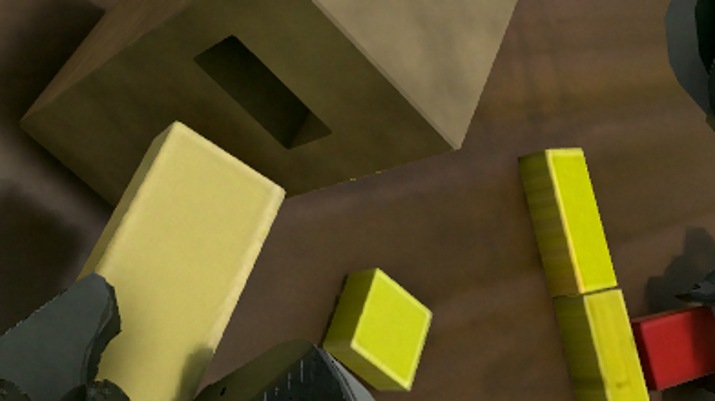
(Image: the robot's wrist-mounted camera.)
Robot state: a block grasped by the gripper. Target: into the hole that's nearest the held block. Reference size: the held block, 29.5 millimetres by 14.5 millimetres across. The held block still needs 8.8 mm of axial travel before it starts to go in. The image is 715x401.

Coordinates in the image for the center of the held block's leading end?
(219, 163)
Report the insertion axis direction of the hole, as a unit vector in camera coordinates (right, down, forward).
[0.46, -0.72, 0.52]
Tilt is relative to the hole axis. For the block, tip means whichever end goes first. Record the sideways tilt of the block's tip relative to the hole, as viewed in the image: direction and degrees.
Left, 4°
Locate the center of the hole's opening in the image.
(261, 95)
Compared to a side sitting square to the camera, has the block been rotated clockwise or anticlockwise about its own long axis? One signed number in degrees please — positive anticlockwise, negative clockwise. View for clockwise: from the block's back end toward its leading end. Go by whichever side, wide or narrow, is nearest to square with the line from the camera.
-14
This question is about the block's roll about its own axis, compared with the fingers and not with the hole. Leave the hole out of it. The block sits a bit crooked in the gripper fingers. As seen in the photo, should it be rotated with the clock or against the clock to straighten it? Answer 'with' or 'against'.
with
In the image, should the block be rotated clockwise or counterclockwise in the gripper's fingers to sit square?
clockwise
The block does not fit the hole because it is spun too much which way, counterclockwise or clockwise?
counterclockwise
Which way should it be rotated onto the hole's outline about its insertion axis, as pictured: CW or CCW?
CW
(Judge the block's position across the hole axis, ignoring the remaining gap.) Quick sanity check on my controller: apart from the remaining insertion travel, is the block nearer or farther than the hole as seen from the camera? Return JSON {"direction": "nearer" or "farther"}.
{"direction": "farther"}
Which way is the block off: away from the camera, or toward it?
away
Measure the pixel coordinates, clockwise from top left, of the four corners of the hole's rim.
(191, 58), (233, 33), (334, 133), (287, 150)
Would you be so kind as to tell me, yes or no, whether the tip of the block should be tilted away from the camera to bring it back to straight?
Yes
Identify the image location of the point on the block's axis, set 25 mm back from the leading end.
(171, 259)
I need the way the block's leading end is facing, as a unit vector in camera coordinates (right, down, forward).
[0.43, -0.80, 0.43]
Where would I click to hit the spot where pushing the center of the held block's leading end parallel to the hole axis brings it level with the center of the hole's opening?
(236, 135)
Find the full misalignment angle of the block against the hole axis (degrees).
7
